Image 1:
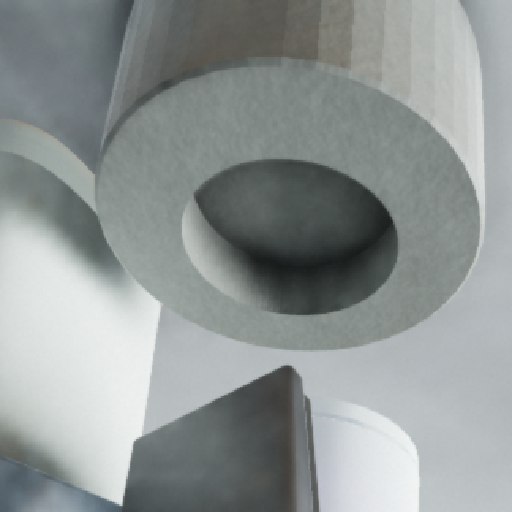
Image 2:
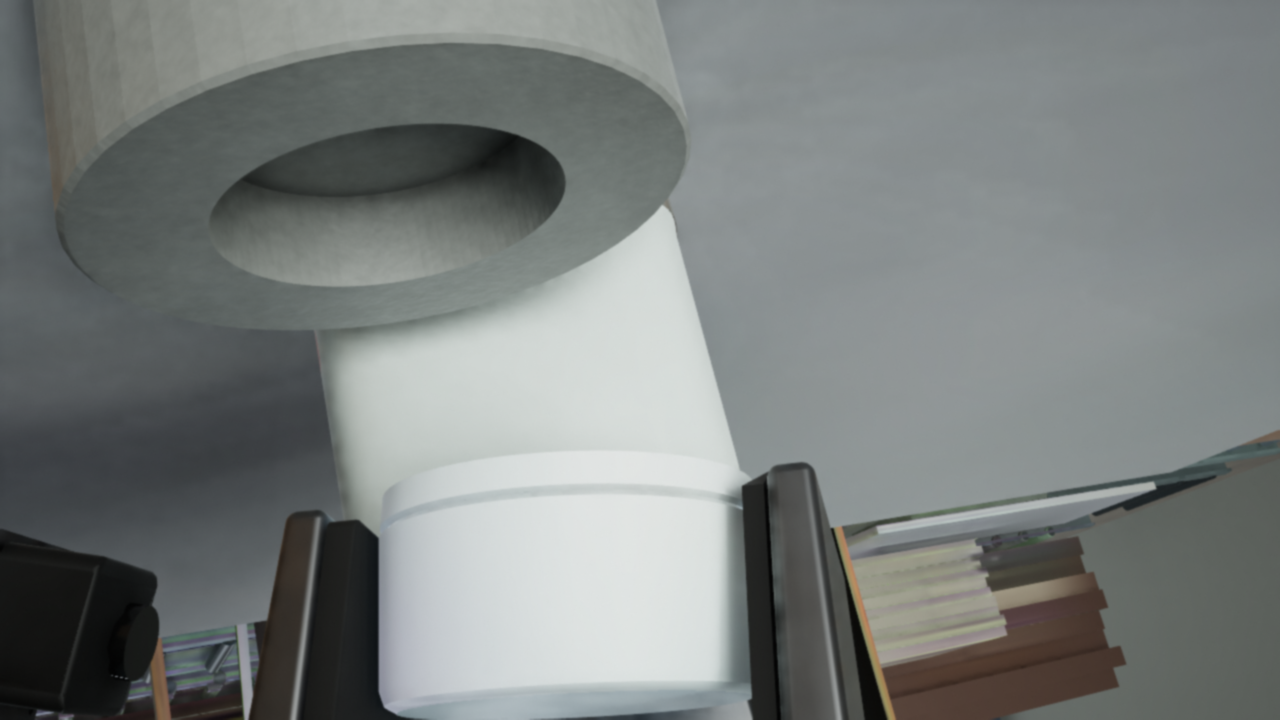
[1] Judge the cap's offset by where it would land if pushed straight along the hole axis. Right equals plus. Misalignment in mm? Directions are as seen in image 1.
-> 7.3 mm

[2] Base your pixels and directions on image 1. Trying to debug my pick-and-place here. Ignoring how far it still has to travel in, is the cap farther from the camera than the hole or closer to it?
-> Farther

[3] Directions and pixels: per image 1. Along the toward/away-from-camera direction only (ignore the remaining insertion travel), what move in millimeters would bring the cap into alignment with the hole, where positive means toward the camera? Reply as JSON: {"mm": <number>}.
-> {"mm": 10.5}

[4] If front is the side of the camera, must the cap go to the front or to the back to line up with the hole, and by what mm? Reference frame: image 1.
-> To the front, 10.5 mm.

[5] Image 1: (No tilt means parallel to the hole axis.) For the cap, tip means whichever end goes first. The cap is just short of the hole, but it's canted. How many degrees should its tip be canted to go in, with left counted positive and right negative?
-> +3°

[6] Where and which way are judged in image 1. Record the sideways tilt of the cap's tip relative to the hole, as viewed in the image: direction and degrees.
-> Right, 3°

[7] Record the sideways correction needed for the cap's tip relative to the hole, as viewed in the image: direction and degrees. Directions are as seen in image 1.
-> Left, 3°

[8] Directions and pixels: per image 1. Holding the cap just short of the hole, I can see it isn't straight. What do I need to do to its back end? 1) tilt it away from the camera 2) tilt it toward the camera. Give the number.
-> 1

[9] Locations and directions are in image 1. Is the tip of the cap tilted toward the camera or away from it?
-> away

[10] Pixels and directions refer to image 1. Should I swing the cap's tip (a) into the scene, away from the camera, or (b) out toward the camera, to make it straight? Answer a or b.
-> b
